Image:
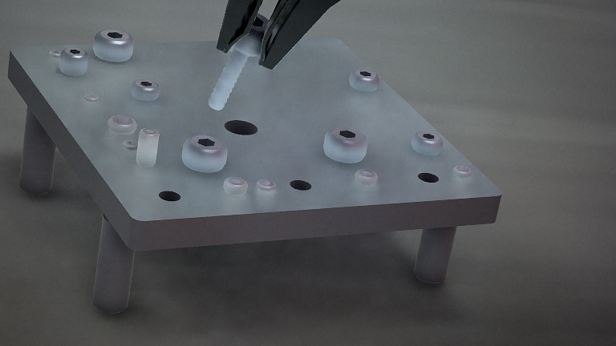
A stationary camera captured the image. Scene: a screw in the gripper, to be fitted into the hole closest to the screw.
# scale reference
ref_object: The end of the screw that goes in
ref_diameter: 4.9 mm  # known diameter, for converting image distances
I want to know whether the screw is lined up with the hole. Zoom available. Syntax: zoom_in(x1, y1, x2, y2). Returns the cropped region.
zoom_in(120, 0, 310, 190)
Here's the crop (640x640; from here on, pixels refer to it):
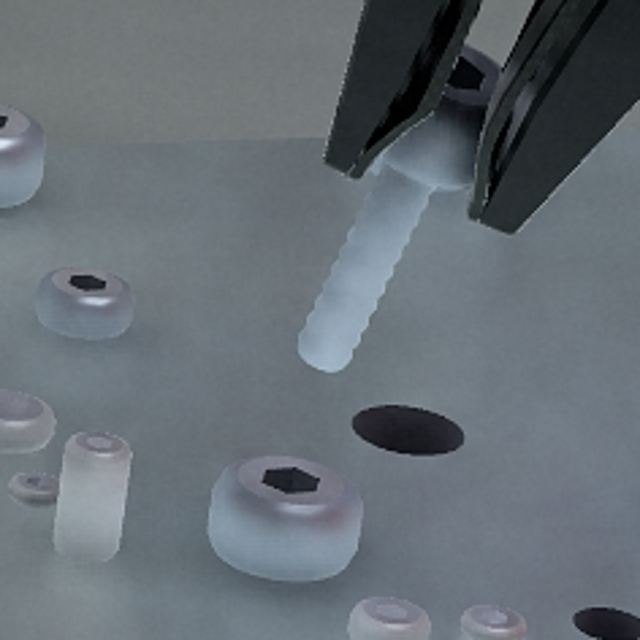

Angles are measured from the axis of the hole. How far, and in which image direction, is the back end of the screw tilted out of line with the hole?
14° to the right

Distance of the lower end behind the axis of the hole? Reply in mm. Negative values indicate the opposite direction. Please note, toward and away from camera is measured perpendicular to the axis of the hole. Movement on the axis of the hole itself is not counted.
-6.7

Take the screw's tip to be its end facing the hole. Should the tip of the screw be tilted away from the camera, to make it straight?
No

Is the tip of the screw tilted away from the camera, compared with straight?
Yes

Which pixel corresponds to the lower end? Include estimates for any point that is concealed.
[321, 354]

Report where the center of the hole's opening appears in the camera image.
[408, 430]

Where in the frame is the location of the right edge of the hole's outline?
[465, 439]

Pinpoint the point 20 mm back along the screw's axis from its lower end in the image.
[407, 177]

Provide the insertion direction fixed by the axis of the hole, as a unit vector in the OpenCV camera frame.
[-0.15, 0.89, 0.44]

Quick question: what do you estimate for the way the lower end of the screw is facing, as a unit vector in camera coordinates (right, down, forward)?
[-0.39, 0.72, 0.57]

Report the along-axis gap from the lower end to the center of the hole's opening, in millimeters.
8.9

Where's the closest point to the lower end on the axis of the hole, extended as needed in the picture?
[422, 337]

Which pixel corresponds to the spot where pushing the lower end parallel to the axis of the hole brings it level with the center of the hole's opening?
[307, 448]
